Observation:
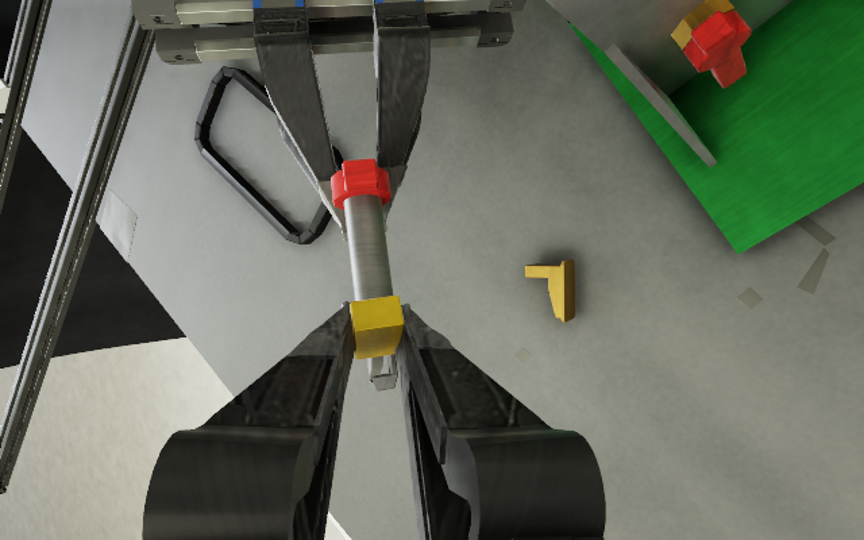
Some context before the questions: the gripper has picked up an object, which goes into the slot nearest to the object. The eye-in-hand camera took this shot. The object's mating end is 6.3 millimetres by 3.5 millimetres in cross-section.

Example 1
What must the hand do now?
Tilt the object's tail end 13° toward the bottom of the picture, pivoting on its leading end. Shift the object 2.5 mm to the right and 3.7 mm toward the top of the picture. Then guide it straight in.

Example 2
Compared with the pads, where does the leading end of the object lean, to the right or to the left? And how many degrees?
1° right

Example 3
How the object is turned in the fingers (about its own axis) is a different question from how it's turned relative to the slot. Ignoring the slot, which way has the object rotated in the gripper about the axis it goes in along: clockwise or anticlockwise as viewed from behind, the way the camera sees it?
anticlockwise
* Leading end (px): (374, 369)
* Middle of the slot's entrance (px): (382, 358)
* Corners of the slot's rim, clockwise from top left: (373, 344), (387, 342), (391, 373), (376, 375)
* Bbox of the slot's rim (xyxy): [373, 342, 391, 375]
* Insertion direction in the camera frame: [-0.11, 0.23, 0.97]
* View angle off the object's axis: 16°
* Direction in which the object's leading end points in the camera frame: [-0.10, 0.44, 0.89]

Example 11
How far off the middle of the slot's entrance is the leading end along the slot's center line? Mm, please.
Unclear from nearly end-on: probably 0 to 20 mm. A look from the side would settle it.
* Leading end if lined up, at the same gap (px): (382, 357)
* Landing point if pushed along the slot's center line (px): (374, 370)
